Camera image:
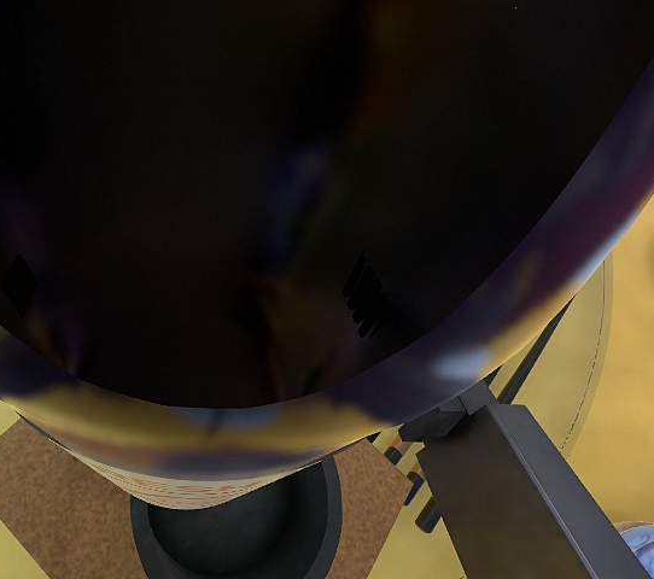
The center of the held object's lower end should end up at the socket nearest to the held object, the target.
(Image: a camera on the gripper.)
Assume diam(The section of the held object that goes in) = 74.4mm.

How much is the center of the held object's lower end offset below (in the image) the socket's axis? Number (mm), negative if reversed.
-34.1
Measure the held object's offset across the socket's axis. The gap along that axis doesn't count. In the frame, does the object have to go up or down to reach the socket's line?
It has to go down in the frame.
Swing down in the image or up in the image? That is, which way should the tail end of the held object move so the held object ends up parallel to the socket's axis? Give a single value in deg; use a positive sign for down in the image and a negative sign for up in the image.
12
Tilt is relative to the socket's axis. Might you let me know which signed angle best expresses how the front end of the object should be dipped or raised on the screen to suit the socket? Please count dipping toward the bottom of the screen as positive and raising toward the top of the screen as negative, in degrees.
-12°
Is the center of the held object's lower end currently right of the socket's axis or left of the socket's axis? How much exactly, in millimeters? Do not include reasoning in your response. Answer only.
26.5 mm left
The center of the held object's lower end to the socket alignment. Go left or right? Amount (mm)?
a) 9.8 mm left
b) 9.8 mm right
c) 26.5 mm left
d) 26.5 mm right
d
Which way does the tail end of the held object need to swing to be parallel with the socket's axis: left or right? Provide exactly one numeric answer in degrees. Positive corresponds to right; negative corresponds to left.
8
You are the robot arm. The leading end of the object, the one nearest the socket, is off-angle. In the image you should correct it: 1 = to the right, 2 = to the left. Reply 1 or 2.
2
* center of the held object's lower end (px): [186, 401]
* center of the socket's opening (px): [241, 490]
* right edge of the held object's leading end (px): [266, 399]
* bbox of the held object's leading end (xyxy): [104, 329, 266, 495]
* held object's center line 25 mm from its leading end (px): [188, 379]
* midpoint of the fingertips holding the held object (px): [197, 221]
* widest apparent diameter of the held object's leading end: 167 px
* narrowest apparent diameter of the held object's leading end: 163 px
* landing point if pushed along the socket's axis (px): [180, 403]
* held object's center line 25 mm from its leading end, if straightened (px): [198, 395]
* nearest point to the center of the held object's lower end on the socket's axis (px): [254, 496]
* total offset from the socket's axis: 43.2 mm
